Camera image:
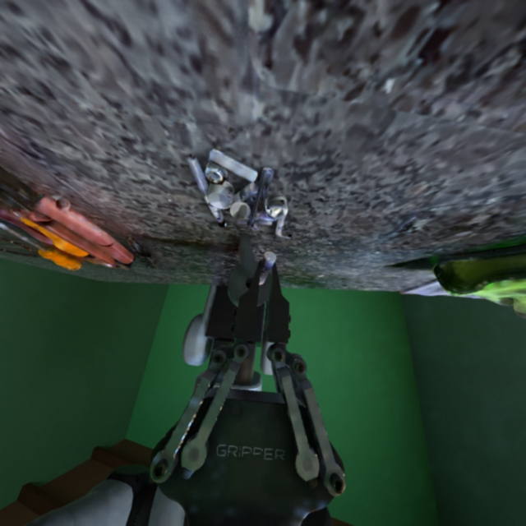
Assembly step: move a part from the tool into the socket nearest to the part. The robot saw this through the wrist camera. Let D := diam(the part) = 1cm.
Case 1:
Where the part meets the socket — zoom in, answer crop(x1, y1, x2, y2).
crop(190, 210, 290, 310)
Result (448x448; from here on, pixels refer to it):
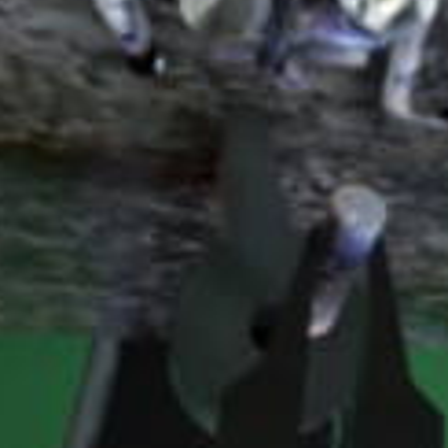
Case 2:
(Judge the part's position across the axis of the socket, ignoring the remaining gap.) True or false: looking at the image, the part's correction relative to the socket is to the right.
False
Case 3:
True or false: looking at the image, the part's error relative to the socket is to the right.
True
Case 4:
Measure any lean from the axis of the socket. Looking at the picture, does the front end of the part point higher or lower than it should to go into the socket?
lower
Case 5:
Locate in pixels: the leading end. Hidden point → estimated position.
x=309, y=314
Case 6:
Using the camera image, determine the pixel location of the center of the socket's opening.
x=275, y=327
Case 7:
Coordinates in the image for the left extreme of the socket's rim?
x=248, y=326
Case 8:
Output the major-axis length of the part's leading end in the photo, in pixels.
45 px
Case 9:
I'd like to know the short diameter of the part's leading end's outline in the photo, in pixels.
41 px
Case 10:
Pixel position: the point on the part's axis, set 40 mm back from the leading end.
x=351, y=221
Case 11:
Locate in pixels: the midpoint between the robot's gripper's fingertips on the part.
x=346, y=220
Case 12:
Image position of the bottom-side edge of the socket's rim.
x=274, y=354
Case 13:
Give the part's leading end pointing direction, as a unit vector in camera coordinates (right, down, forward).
[-0.20, 0.49, 0.85]
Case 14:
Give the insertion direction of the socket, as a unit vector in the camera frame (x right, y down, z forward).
[-0.19, 0.31, 0.93]
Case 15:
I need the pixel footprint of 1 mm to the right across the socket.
4.3
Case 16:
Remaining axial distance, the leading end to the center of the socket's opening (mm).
Unclear when looking along the axis: probably 6 to 25 mm. A side view would help.
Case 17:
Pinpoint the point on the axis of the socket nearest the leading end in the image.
x=281, y=317
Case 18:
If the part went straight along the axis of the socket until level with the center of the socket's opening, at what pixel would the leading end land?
x=301, y=325
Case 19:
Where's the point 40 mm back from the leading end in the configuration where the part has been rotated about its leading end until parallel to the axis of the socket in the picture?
x=350, y=262
